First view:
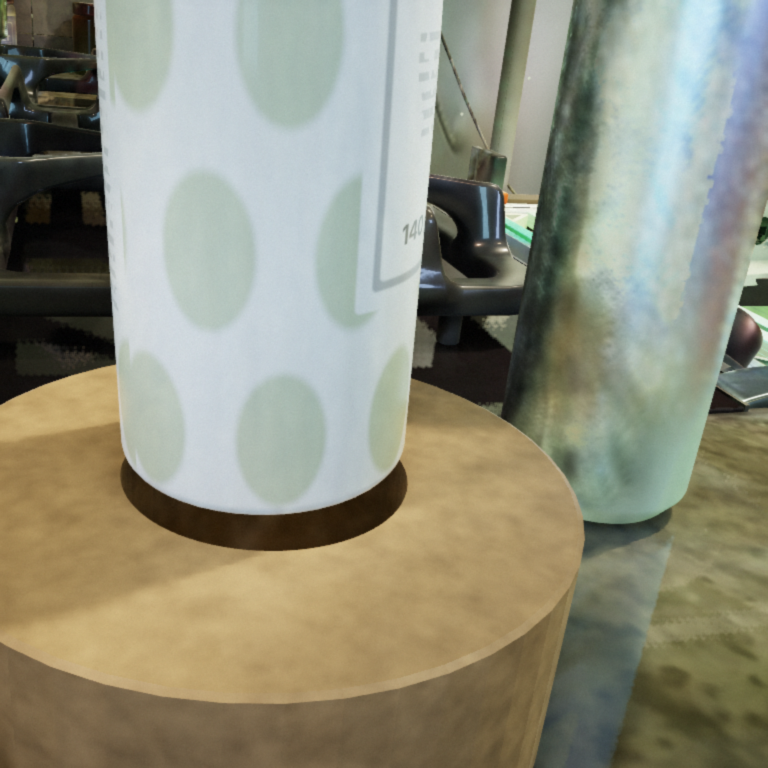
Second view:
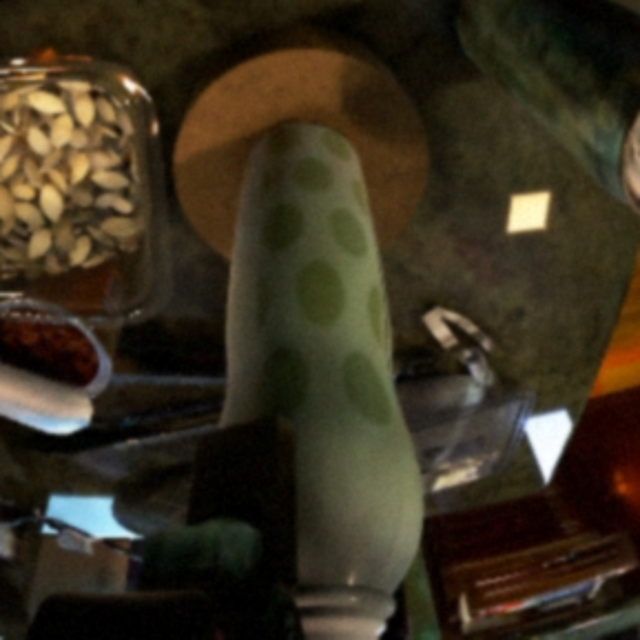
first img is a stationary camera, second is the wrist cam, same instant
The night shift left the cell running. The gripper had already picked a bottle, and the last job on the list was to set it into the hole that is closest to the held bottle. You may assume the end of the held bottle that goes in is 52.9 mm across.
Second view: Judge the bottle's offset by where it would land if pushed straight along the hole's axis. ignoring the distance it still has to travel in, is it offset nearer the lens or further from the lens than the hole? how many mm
nearer the lens, 3.2 mm

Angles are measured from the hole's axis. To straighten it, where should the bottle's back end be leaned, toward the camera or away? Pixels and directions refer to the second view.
It should be leaned toward the camera.

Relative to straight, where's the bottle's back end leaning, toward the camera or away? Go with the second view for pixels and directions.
It's leaning away from the camera.

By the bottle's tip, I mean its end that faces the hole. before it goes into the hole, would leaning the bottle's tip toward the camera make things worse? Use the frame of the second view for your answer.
yes

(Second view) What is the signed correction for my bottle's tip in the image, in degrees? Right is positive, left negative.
-2.7°

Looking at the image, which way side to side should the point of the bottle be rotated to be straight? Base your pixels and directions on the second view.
Left
